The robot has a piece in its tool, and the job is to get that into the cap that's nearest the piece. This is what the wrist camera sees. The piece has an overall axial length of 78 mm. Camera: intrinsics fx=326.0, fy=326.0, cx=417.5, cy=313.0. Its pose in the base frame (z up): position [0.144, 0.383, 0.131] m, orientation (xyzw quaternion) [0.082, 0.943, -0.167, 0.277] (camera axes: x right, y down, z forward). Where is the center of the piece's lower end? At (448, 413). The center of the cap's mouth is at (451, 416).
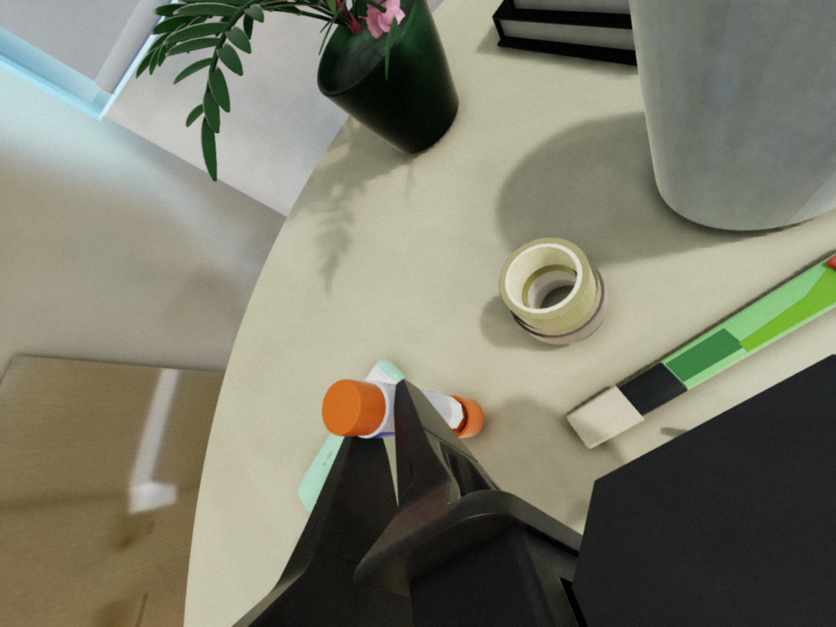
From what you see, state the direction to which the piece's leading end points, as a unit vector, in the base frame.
[0.01, 0.00, -1.00]
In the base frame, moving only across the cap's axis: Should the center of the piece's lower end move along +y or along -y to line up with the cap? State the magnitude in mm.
+y, 2 mm
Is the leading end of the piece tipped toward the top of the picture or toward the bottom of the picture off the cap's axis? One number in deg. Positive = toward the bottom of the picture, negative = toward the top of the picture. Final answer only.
0.1
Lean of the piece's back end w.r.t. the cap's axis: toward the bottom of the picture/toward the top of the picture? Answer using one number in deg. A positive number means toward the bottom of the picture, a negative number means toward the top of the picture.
-0.1
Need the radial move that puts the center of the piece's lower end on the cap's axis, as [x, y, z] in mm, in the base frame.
[-0.3, 1.5, 0.0]
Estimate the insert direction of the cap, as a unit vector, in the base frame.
[0.00, 0.00, -1.00]
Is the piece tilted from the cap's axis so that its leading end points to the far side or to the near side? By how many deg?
far side, 0.8°
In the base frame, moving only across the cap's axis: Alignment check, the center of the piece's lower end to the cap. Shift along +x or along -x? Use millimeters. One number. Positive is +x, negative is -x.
0
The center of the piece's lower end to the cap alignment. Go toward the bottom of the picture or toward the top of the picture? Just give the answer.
down
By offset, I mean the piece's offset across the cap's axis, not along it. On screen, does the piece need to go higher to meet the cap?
No
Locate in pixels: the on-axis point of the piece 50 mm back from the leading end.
(390, 409)
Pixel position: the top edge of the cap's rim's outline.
(452, 398)
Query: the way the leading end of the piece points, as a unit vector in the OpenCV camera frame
[0.54, 0.27, 0.80]
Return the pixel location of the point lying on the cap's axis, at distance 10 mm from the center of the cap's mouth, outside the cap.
(442, 416)
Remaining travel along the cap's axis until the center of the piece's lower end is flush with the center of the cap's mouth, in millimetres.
3 mm
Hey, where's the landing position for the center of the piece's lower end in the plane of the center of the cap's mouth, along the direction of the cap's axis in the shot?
(451, 413)
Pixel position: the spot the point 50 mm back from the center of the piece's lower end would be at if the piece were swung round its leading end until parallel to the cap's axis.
(389, 410)
